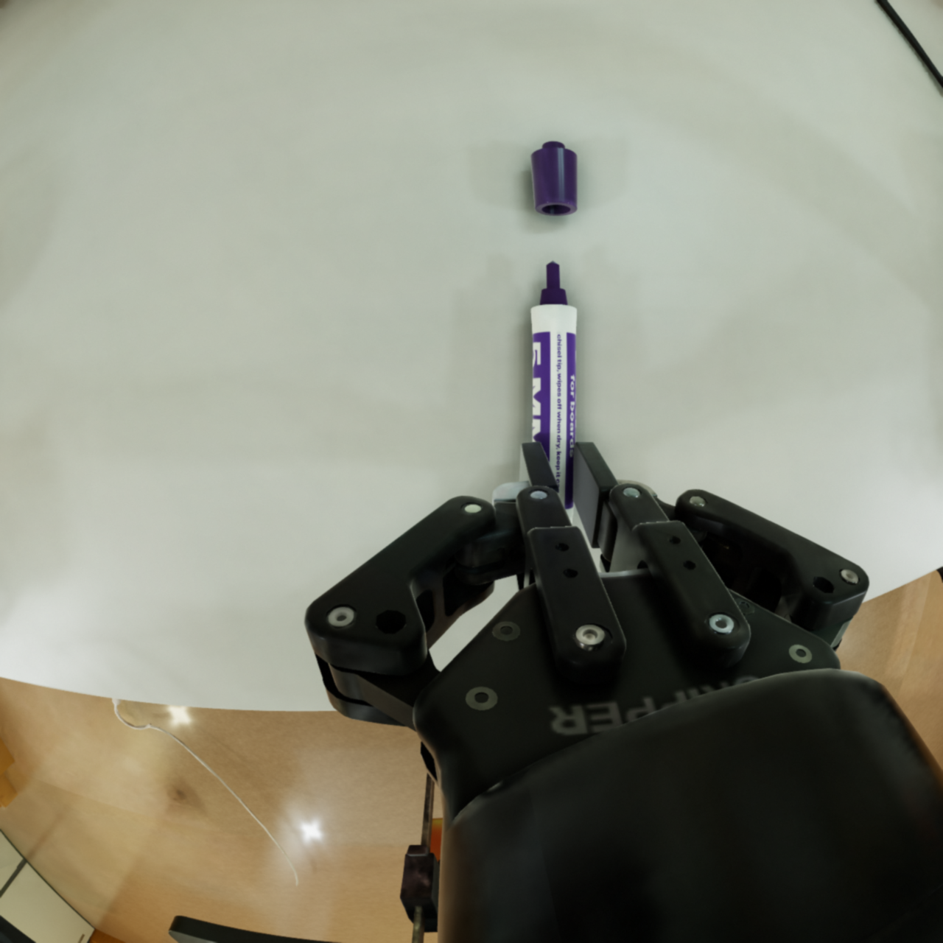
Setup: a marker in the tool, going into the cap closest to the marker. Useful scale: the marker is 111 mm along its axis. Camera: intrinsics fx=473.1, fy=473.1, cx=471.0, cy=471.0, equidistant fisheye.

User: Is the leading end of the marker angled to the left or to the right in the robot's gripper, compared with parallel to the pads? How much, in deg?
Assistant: 1 deg right
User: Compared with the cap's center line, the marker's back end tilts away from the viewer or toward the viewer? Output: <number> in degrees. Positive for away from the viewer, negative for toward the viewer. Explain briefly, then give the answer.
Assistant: If it were straight, the marker would be seen about 76° from end-on
It's seen about 72° from end-on
Its back end leans 76 - 72 = 4° toward the viewer, so its leading end points away from the viewer
Answer: -4
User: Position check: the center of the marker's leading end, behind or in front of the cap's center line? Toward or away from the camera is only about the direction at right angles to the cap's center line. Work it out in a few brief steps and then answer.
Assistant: Leading end at [552, 260], cap at [556, 209]
Gap along the axis ≈ 21.9 mm
Pushed straight in, it lands at [551, 207]
Its miss has a component of 2.0 px toward the viewer
Scale that way ≈ 0.85 px/mm
Offset = 2.0 / 0.85 = 2.4 mm
Answer: In front
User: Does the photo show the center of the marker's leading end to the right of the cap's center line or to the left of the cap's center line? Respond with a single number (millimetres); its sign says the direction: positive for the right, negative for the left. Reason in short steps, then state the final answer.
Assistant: Leading end at [552, 260], cap at [556, 209]
Gap along the axis ≈ 21.9 mm
Pushed straight in, it lands at [551, 207]
Its miss has a component of 4.7 px to the left
Scale that way ≈ 2.59 px/mm
Offset = 4.7 / 2.59 = 1.8 mm
Answer: -1.8
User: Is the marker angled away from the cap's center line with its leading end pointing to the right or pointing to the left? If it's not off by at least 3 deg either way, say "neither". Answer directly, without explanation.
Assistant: neither
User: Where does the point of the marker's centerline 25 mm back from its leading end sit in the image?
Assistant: [554, 324]
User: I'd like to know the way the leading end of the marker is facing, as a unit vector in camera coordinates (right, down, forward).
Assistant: [0.00, -0.99, -0.14]
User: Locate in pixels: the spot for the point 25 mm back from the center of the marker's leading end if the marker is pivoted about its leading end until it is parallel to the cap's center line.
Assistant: [553, 324]
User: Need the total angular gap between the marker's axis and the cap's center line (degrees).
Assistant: 4
